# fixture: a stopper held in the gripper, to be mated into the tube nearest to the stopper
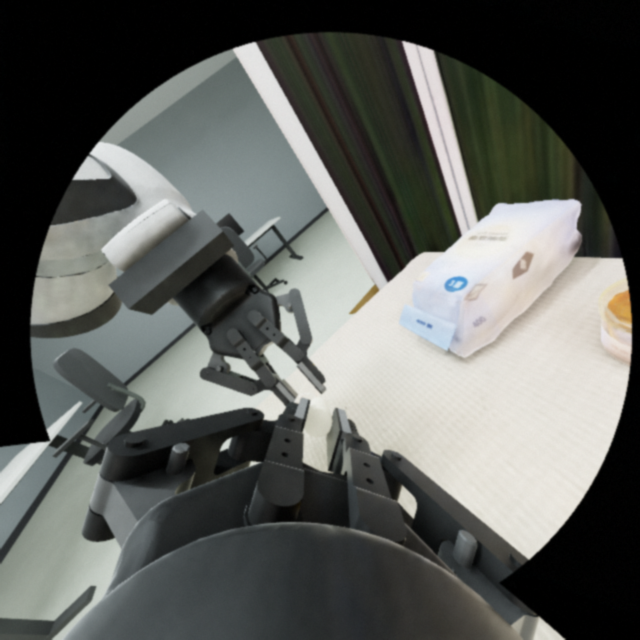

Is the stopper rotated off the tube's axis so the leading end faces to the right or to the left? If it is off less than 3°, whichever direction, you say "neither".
neither
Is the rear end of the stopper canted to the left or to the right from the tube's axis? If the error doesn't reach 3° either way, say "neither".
neither
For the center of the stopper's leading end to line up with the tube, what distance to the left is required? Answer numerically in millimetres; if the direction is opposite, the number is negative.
9
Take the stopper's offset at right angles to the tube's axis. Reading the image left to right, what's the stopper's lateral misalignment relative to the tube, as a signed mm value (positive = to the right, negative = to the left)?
+9 mm
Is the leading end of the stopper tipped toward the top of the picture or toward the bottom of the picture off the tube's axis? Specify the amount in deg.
6° up
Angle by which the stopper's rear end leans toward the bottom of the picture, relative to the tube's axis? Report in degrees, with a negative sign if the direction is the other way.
6
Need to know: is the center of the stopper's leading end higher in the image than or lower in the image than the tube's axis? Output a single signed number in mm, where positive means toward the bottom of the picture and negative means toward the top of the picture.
1
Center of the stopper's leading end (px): [318, 407]
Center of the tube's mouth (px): [306, 406]
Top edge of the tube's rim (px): [306, 394]
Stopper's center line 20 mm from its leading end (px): [317, 417]
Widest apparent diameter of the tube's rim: 24 px
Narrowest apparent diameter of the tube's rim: 22 px
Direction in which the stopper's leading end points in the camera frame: [0.01, 0.05, 1.00]
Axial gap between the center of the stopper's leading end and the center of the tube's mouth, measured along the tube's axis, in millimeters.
Can't tell exactly when looking along the axis: about 0 to 6 mm. A side view would help.
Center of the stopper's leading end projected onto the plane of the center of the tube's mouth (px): [318, 406]
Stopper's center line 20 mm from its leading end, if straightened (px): [318, 413]
